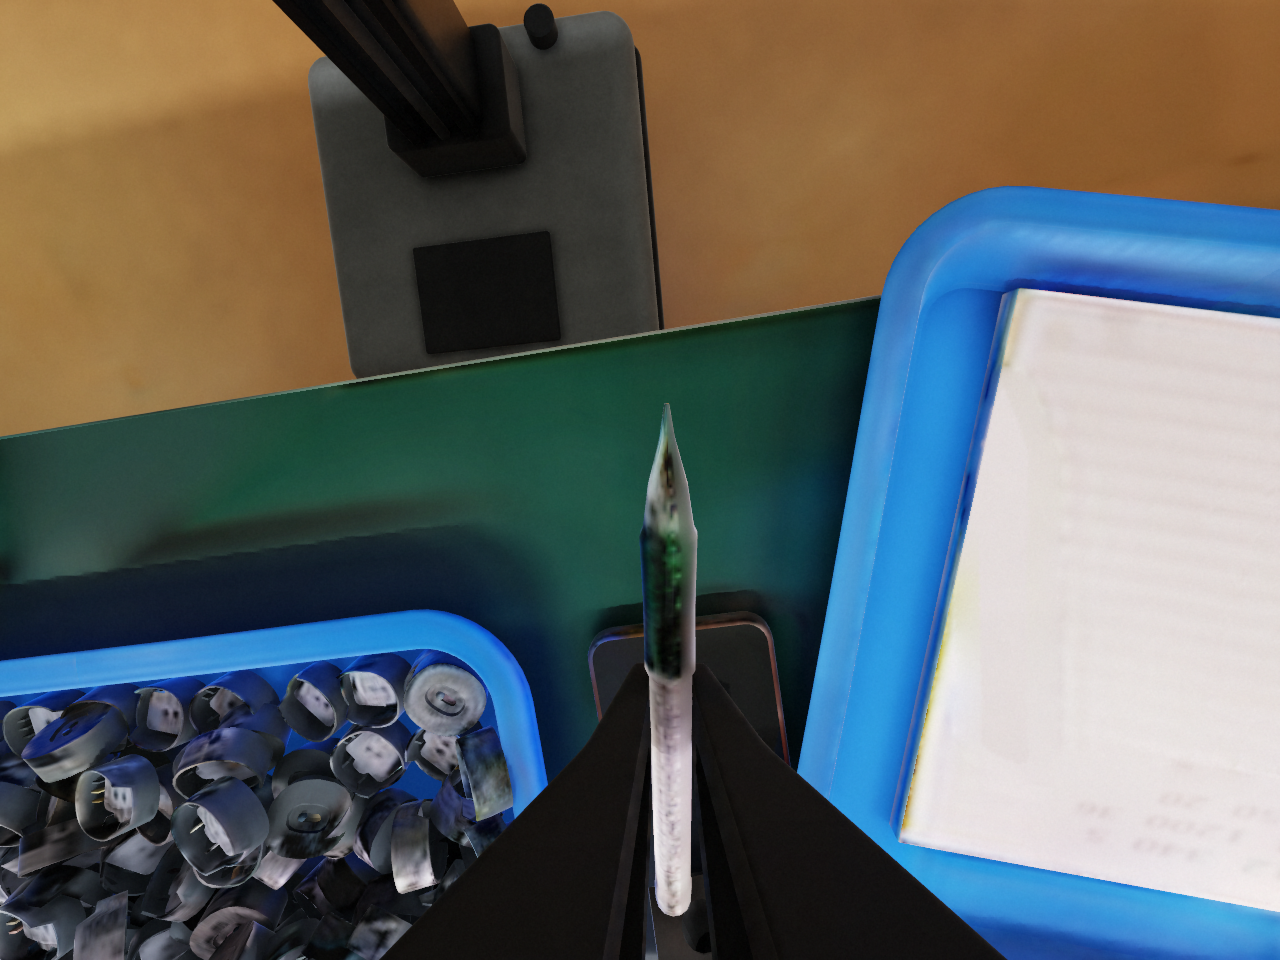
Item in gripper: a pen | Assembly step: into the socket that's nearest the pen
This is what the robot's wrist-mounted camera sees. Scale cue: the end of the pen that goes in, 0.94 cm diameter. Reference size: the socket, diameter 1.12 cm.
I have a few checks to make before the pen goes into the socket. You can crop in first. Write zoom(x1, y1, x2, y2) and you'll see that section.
zoom(590, 770, 780, 960)
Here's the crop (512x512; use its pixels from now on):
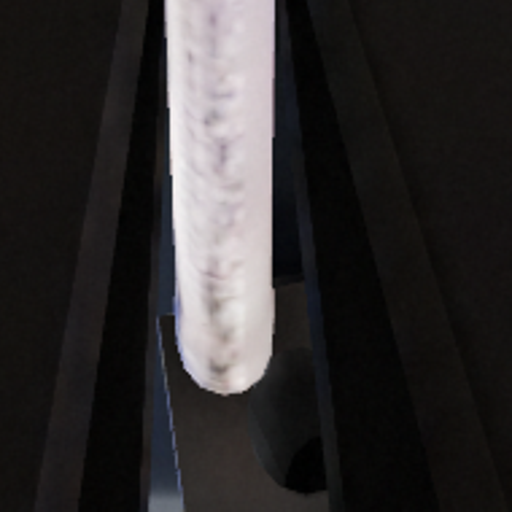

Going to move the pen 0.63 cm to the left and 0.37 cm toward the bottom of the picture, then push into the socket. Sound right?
Not yet. That move goes the wrong way. Swing the pen's rear end 8° to the left and 12° toward the bottom of the picture, pivoting on its leading end. Shift the pen 0.63 cm to the right and 0.37 cm toward the bottom of the picture. Then push it straight in.

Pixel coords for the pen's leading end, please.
(224, 346)

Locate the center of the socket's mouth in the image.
(303, 418)

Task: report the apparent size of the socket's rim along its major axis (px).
147

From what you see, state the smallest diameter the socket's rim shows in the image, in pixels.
113

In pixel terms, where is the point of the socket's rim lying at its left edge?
(246, 421)

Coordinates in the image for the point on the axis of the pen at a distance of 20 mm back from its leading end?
(223, 223)

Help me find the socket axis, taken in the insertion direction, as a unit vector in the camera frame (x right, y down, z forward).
[0.17, 0.78, 0.61]

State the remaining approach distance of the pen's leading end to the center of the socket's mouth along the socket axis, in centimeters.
Can't tell exactly from nearly end-on: probably 0.00 to 1.50 cm. A look from the side would help.

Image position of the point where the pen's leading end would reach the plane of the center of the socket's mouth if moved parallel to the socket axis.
(237, 374)

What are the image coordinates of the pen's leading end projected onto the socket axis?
(293, 392)

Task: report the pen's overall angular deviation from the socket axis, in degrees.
14
